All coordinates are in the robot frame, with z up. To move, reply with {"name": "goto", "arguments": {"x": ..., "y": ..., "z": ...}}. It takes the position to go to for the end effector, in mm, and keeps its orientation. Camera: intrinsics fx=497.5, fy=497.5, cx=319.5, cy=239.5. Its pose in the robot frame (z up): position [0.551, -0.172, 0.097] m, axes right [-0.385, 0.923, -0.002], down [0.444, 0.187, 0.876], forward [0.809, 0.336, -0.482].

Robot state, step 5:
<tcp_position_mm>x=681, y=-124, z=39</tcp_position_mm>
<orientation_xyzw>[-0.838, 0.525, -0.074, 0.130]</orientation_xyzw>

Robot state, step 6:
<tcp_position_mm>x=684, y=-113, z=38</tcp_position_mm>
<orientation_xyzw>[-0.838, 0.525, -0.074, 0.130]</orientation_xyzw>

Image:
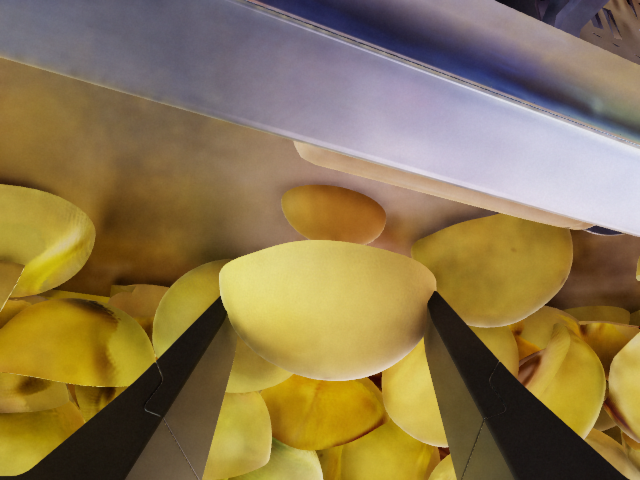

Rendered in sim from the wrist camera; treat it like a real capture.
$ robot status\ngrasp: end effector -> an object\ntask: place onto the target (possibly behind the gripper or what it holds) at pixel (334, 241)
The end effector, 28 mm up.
{"name": "goto", "arguments": {"x": 684, "y": -113, "z": 66}}
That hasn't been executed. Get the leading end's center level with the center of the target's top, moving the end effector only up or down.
{"name": "goto", "arguments": {"x": 684, "y": -113, "z": 18}}
